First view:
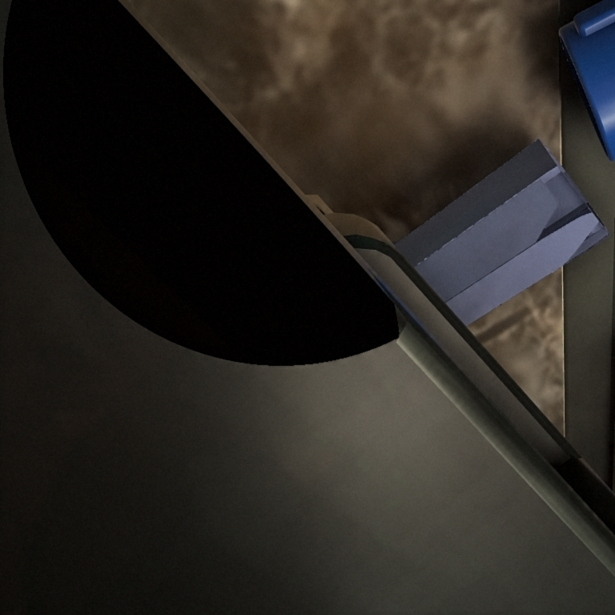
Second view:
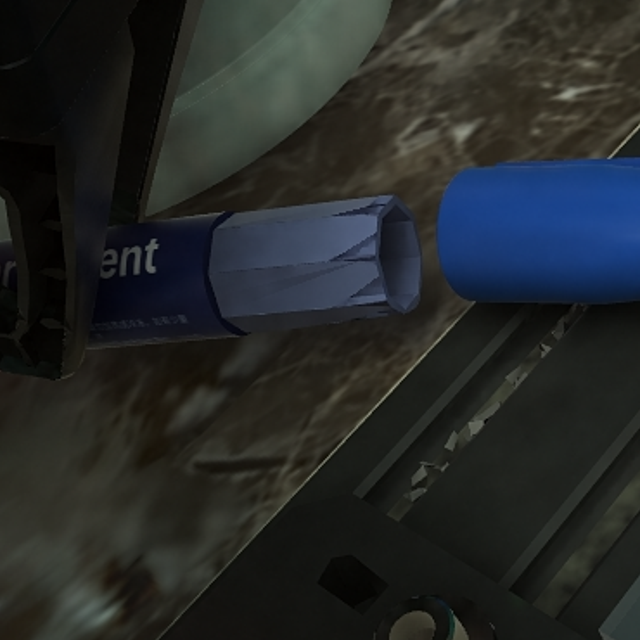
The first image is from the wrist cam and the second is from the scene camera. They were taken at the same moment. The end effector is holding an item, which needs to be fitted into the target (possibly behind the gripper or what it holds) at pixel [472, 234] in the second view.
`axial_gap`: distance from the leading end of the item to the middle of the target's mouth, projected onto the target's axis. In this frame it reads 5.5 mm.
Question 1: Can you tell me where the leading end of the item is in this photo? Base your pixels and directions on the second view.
(401, 256)
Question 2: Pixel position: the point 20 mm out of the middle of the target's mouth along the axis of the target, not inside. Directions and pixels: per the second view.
(368, 235)
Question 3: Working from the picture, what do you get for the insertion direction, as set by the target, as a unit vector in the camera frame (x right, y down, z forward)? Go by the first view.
[0.83, -0.33, -0.44]
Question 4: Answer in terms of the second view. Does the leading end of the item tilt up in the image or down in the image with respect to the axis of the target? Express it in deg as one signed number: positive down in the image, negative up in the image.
-6
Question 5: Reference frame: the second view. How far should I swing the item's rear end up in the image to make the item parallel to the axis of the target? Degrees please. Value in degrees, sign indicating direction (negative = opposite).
6
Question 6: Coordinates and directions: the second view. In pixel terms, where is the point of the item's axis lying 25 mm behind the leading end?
(254, 271)
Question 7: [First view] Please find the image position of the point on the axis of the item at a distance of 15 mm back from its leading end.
(489, 244)
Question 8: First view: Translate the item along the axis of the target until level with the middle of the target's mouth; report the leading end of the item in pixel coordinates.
(613, 170)
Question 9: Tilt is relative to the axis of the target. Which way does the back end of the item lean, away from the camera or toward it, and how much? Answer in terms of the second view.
Toward the camera, 12 degrees.
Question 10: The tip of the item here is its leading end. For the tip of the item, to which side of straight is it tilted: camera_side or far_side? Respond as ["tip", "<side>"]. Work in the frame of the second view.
["tip", "far_side"]
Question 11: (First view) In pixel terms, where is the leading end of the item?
(575, 186)
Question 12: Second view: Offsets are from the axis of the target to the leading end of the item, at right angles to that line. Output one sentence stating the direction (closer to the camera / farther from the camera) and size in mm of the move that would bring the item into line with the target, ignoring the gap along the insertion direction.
Move it 11 mm farther from the camera.
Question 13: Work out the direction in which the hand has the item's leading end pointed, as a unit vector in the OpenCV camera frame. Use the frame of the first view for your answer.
[0.72, -0.53, -0.45]
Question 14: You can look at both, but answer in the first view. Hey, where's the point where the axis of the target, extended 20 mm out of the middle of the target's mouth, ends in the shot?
(456, 156)
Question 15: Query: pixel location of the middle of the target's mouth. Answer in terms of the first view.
(584, 96)
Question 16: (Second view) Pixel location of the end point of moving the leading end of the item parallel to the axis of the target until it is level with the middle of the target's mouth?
(431, 256)
